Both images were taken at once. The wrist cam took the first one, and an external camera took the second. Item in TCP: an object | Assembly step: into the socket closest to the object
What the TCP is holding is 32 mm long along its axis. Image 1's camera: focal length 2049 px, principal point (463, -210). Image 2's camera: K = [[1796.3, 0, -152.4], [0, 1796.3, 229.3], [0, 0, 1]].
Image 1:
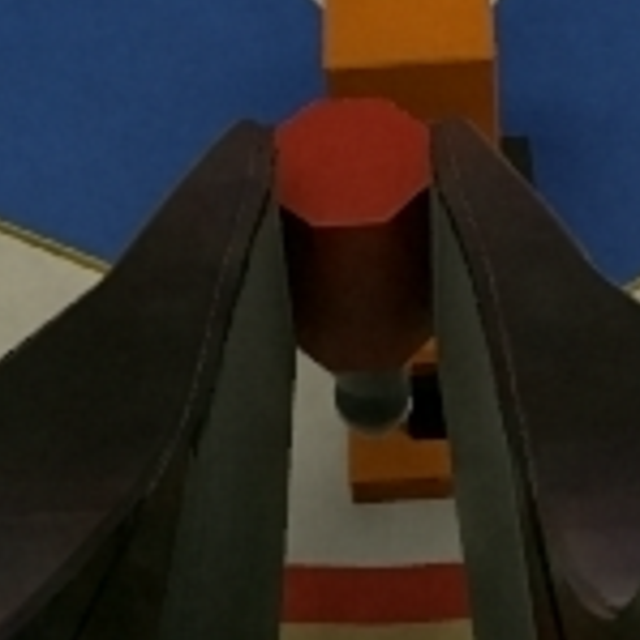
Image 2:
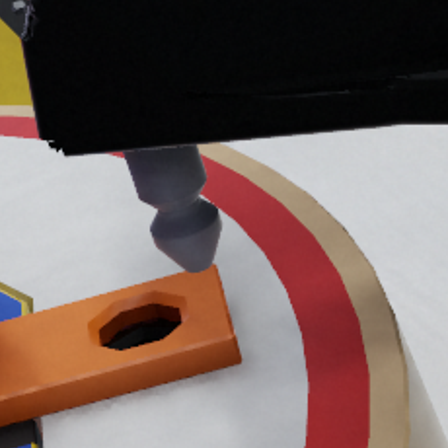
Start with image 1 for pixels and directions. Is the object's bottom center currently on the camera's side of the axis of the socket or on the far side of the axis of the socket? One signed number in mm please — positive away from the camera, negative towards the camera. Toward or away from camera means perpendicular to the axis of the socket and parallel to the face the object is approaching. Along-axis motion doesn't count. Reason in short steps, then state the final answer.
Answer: Image 1: bottom at (376, 428), socket at (431, 395)
Image 2: bottom at (199, 267), socket at (138, 321)
Let g be the gap along the axis, d the offset away from image 1's camera, and s the offset to the right in image 1
s ≈ -4.6 mm
In image 1 it looks -2.2 mm out along the axis: 0.57 g + 0.82 d + 0.02 s = -2.2
In image 2 it looks 2.8 mm out along the axis: 0.88 g + 0.01 d + 0.48 s = 2.8
Solving: g = 5.8 mm, d = -6.6 mm
So: -6.6
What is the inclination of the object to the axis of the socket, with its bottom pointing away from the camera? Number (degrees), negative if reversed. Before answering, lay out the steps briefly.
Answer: If it were straight, the object would be seen about 34° from end-on
It's seen about 35° from end-on
Its top leans 35 - 34 = 1° away from the camera, so its bottom points towards the camera
So: -1
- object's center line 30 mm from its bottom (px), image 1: (349, 173)
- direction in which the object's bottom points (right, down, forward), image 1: [0.04, 0.79, 0.61]
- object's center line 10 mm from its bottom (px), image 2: (166, 167)
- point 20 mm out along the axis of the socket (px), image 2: (74, 125)
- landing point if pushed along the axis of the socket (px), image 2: (217, 324)
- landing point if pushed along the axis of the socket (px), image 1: (380, 469)
